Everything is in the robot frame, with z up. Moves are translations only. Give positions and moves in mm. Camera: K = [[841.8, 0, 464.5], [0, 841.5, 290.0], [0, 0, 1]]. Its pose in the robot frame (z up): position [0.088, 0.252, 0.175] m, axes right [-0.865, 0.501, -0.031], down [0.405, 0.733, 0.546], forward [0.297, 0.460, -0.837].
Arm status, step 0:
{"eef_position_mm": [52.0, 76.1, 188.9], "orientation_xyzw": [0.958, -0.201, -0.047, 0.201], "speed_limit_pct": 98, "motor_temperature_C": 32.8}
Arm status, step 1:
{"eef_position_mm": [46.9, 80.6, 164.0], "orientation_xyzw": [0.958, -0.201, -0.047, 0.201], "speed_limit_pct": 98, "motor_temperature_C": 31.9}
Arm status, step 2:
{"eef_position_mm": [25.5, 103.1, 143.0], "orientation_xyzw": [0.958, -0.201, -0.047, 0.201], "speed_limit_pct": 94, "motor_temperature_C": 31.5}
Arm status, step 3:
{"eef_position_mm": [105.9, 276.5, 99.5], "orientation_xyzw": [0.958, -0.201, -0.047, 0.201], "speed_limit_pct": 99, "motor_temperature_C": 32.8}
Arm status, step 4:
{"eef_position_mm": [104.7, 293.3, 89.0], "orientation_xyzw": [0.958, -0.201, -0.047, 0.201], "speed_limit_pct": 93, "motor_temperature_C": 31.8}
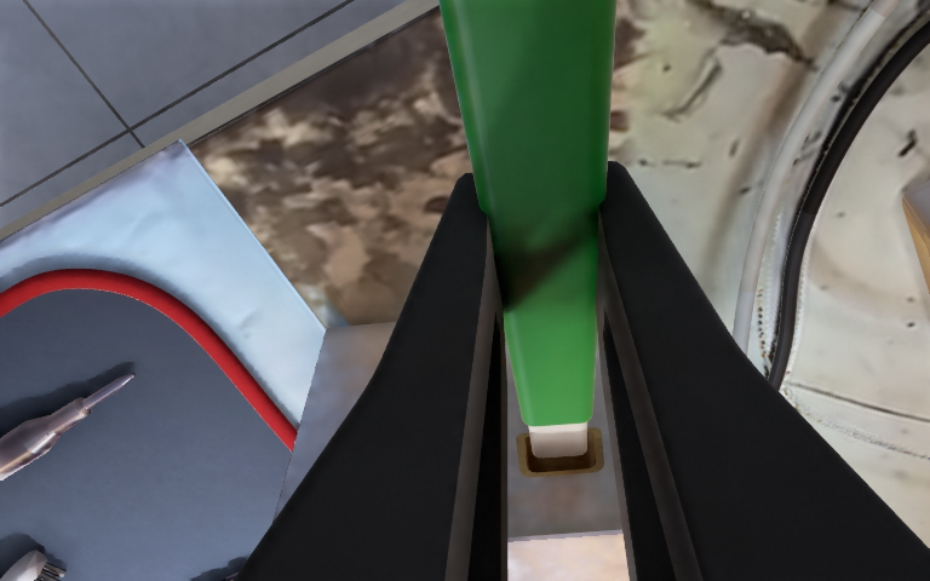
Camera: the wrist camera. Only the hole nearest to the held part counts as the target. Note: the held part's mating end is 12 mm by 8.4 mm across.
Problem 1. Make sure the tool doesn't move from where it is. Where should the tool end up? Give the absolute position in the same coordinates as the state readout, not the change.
[104.7, 293.3, 89.0]
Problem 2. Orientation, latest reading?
[0.958, -0.201, -0.047, 0.201]
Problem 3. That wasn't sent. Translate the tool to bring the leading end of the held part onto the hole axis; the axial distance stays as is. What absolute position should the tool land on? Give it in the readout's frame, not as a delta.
[104.6, 293.3, 89.1]
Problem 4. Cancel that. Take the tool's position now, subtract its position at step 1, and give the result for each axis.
[57.8, 212.7, -75.0]
